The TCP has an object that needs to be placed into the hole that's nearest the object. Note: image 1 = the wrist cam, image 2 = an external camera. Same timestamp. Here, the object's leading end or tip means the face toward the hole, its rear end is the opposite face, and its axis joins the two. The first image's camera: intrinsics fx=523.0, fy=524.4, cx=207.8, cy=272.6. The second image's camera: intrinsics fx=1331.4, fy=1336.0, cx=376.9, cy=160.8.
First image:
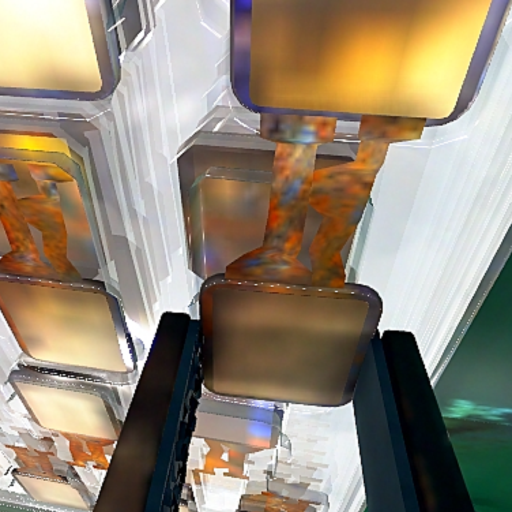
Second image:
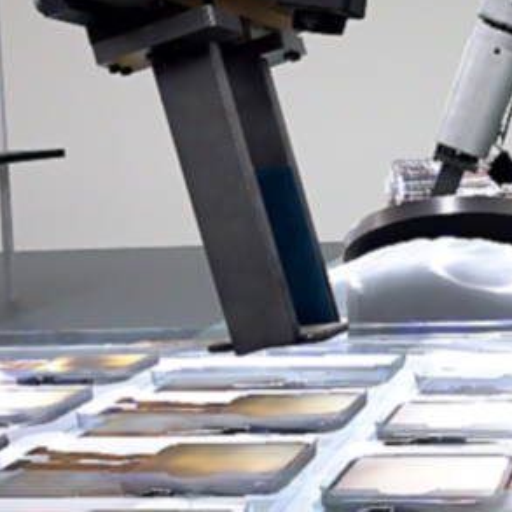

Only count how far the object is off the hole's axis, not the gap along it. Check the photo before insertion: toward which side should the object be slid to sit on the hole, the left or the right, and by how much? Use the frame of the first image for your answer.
The left, 3.6 mm

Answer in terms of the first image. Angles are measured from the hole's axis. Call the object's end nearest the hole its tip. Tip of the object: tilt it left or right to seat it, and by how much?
Right by 3°

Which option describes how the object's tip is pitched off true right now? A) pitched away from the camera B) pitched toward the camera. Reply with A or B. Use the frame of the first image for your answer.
A

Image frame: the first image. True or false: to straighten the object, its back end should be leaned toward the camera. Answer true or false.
false

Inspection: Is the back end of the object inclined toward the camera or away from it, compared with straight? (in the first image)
The back end is inclined 5° toward the camera.
